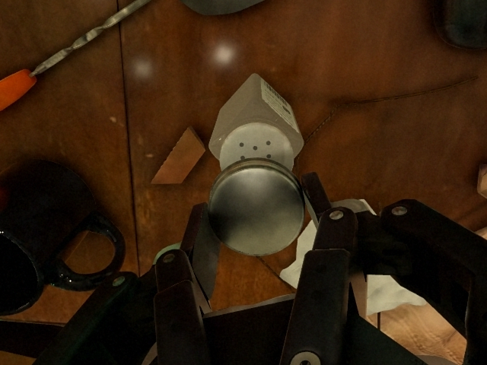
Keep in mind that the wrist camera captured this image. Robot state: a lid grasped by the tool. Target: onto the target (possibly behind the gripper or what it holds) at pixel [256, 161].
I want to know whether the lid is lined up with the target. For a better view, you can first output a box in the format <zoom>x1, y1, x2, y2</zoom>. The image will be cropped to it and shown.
<zoom>170, 100, 340, 270</zoom>
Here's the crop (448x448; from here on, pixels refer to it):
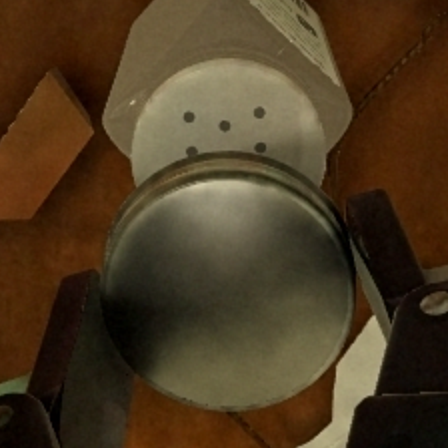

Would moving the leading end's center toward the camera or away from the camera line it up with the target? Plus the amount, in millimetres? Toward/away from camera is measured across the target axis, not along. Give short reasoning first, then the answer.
Leading end at (228, 273), target at (228, 162)
Gap along the axis ≈ 27.0 mm
Pushed straight on, it lands at (226, 207)
Its miss has a component of 45.1 px away from the camera
Scale that way ≈ 4.58 px/mm
Offset = 45.1 / 4.58 = 9.8 mm
Answer: toward, 9.8 mm

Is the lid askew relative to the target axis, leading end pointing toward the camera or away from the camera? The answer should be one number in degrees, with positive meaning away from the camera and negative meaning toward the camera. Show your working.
If it were straight, the lid would be seen about 30° from end-on
It's seen about 21° from end-on
Its tail end leans 30 - 21 = 9° toward the camera, so its leading end points away from the camera
Answer: 9
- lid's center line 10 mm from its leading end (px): (226, 295)
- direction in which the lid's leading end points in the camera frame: [0.07, -0.31, 0.95]
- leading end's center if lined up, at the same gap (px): (230, 223)
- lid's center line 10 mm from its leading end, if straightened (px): (229, 303)
